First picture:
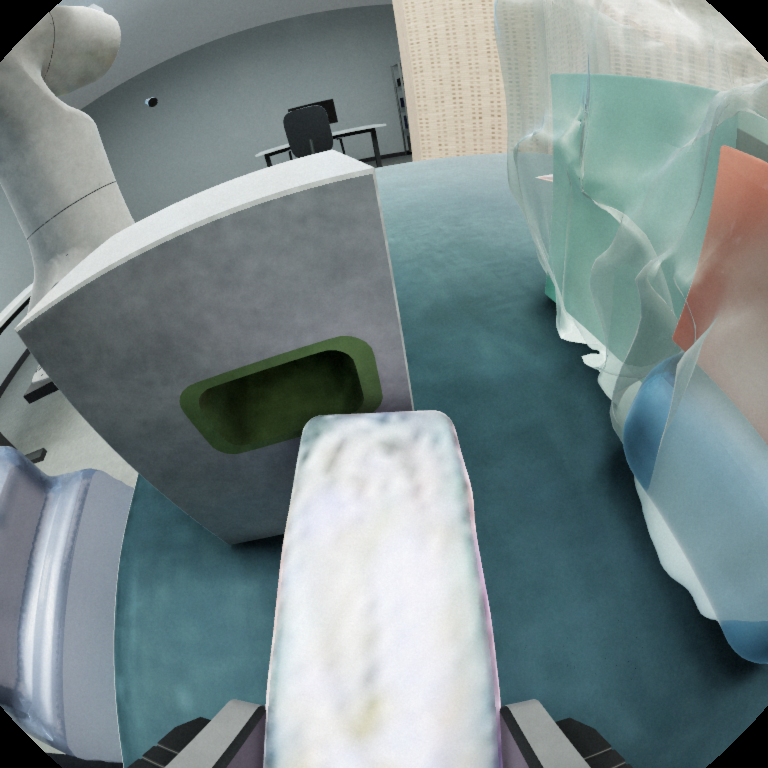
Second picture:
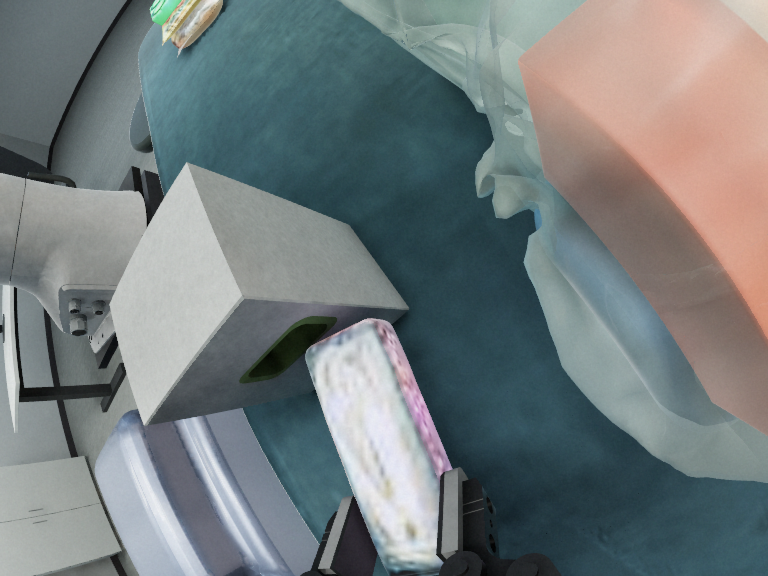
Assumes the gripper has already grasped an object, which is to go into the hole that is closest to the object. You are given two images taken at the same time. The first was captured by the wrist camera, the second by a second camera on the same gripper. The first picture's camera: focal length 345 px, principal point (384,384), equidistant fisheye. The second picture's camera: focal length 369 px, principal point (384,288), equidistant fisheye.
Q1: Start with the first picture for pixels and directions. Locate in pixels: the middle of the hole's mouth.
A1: (282,402)
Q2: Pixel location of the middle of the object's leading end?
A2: (379,430)
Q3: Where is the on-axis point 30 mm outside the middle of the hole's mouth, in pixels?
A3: (291,520)
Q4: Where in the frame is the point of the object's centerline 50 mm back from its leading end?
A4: (383,647)
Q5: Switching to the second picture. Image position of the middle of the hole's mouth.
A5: (287,351)
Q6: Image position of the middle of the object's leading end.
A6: (345,332)
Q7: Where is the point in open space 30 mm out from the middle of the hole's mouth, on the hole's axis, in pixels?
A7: (324,417)
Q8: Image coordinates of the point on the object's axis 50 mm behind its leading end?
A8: (390,451)
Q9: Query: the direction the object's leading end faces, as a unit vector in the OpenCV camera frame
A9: [-0.36, -0.89, 0.28]
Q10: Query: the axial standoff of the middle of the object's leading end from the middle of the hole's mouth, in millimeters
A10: 5.4 mm
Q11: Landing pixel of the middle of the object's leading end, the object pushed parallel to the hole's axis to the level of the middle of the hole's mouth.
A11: (338,321)
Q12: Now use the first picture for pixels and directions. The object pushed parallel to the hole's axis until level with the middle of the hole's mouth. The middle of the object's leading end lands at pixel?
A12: (374,414)
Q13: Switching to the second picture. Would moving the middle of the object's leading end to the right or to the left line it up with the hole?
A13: Left
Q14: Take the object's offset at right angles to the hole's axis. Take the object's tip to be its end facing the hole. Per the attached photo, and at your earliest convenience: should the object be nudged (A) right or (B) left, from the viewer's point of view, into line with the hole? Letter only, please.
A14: B
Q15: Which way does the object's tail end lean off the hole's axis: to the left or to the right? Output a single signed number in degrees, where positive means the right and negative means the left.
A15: -11
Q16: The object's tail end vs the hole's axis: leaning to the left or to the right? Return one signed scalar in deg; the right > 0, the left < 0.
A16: -11
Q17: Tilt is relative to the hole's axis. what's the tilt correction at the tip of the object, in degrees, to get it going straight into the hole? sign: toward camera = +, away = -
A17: -7°
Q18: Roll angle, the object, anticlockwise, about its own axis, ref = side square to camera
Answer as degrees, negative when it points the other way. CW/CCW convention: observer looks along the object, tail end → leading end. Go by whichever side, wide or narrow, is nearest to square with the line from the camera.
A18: +25
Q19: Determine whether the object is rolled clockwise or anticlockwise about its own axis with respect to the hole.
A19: Clockwise
